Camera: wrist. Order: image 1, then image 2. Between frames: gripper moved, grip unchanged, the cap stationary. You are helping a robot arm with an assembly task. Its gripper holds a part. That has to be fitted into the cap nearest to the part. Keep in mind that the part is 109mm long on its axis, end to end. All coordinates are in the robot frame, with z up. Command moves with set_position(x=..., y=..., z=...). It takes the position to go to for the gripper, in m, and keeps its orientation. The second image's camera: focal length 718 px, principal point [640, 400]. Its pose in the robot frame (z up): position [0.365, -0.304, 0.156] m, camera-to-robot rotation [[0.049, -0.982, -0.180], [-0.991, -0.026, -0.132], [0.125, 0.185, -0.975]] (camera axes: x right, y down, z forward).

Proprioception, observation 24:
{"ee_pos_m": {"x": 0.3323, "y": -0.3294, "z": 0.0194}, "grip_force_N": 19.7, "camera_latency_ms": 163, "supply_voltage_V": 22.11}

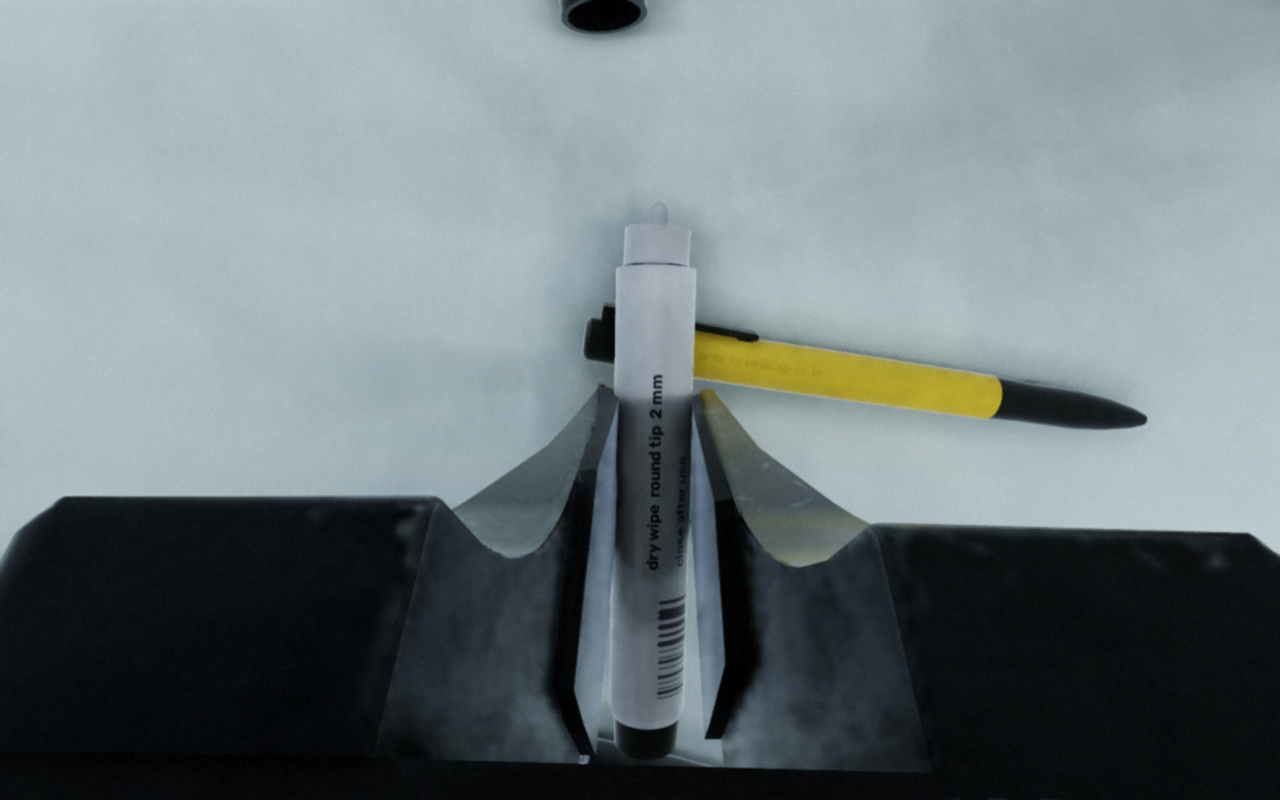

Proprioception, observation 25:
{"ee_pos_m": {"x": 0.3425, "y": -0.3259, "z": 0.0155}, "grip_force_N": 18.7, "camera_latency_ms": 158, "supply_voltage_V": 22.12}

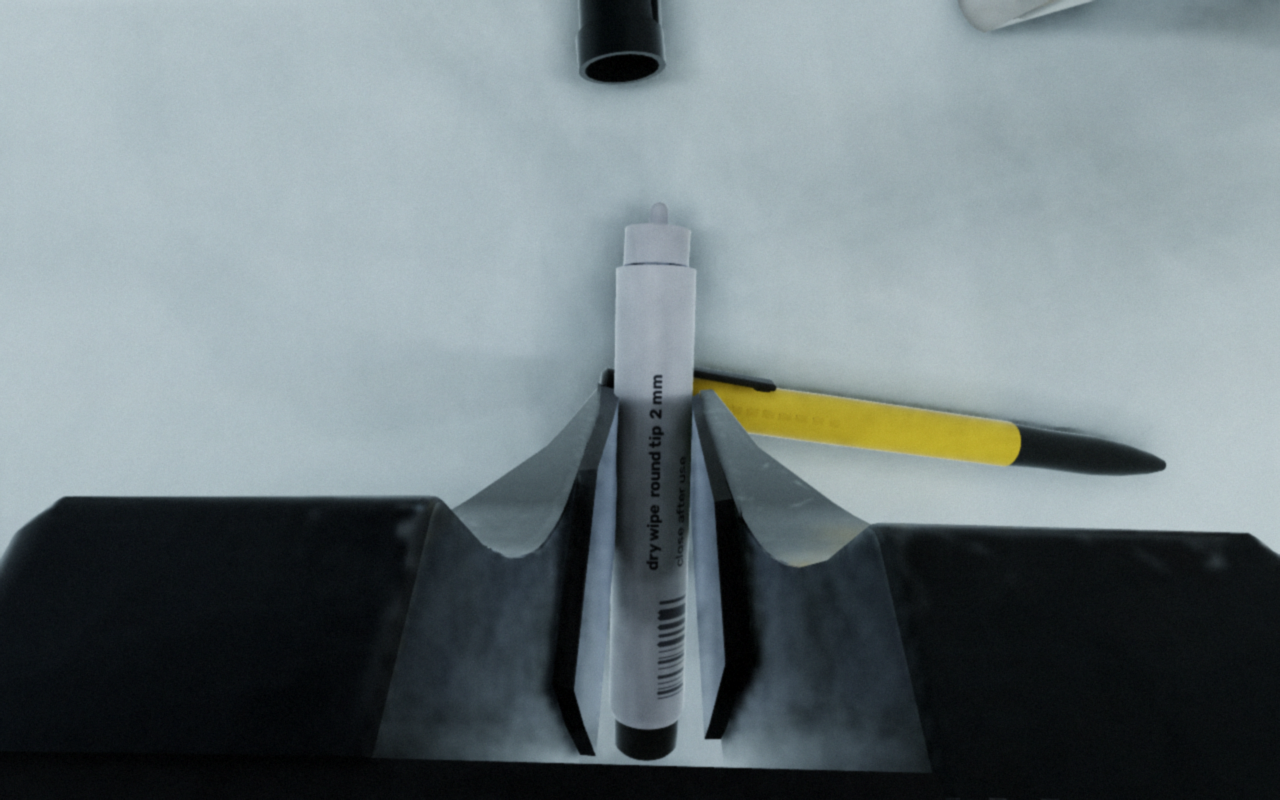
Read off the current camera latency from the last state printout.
158 ms

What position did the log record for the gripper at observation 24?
{"x": 0.3323, "y": -0.3294, "z": 0.0194}

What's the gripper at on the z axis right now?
0.0155 m

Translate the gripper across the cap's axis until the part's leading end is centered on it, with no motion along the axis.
set_position(x=0.3420, y=-0.3209, z=0.0163)
